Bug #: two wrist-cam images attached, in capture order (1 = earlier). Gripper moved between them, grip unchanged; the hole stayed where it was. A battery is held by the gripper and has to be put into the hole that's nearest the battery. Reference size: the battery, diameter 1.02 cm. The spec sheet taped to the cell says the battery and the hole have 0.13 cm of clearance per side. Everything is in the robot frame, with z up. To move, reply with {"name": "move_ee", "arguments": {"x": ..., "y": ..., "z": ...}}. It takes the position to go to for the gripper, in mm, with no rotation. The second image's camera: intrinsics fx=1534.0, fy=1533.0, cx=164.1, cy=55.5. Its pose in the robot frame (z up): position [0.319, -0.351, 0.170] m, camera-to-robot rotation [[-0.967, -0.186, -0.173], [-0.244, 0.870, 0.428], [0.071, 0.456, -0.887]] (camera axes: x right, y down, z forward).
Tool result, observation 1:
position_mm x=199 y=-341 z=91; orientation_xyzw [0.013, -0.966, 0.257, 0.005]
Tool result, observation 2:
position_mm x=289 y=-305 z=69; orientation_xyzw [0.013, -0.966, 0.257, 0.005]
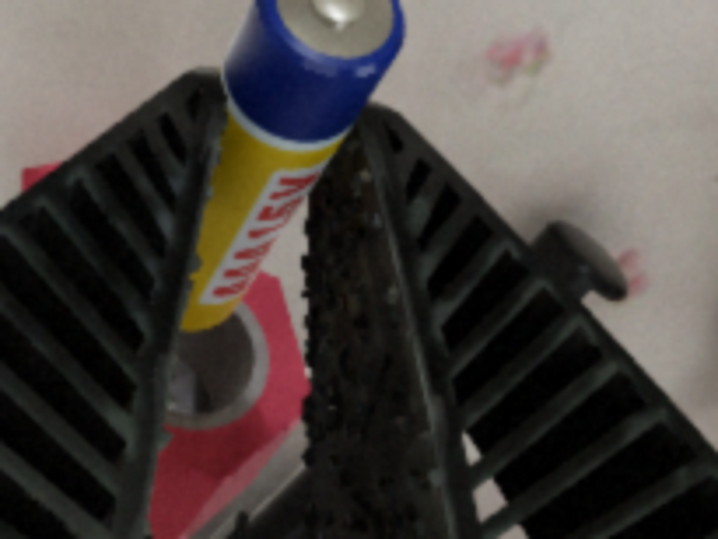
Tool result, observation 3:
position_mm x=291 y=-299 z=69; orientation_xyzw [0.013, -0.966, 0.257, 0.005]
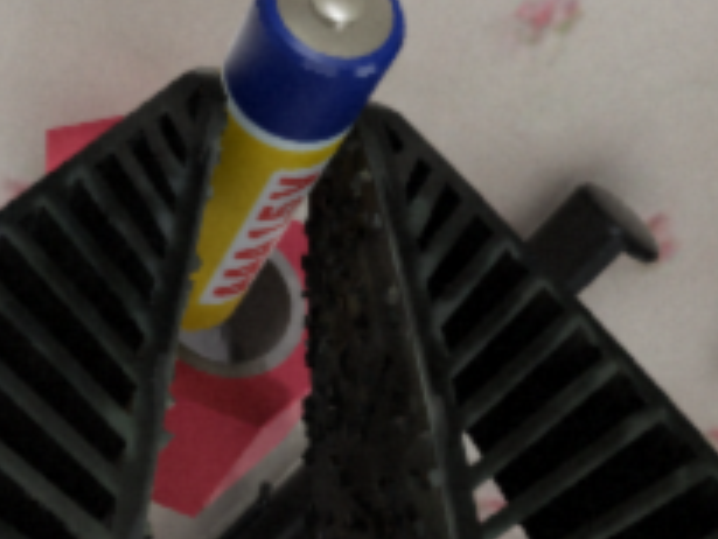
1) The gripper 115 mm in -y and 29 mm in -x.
{"name": "move_ee", "arguments": {"x": 262, "y": -414, "z": 69}}

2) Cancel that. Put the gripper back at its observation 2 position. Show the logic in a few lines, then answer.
Now at x=291 y=-299 z=69
Move by x=-2 y=-6 z=0
x: 291 - 2 = 289
y: -299 - 6 = -305
z: 69 + 0 = 69
=> {"name": "move_ee", "arguments": {"x": 289, "y": -305, "z": 69}}
